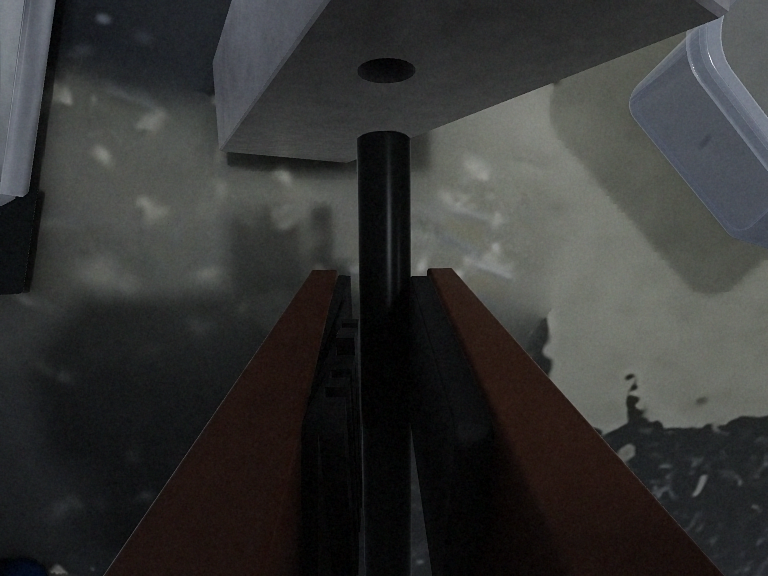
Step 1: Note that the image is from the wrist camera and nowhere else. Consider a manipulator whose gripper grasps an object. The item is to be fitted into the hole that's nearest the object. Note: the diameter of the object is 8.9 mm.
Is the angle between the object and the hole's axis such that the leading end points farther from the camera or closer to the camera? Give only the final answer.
farther
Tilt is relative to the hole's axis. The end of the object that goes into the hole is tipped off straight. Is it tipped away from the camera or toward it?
away
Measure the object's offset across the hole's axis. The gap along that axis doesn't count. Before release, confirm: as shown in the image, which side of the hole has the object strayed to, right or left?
Left
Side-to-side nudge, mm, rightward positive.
1 mm
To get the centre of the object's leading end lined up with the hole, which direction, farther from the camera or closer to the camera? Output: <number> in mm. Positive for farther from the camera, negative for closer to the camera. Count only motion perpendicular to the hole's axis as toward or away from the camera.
6
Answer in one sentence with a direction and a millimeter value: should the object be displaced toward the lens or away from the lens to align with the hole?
It should be displaced 6 mm away from the lens.
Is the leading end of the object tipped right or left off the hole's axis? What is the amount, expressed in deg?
0°
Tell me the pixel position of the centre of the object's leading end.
(383, 137)
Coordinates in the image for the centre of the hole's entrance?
(386, 71)
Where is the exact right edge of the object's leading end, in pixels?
(410, 136)
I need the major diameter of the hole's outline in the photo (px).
59 px
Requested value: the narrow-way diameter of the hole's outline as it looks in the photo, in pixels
25 px
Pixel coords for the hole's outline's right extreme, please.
(415, 71)
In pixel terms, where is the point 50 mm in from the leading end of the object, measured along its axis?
(386, 424)
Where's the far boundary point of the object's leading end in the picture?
(383, 144)
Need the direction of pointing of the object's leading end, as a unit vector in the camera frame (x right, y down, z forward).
[-0.01, -0.99, -0.12]
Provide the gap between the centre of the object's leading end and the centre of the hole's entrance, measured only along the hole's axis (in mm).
12 mm
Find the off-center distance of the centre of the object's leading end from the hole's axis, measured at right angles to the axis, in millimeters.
6 mm
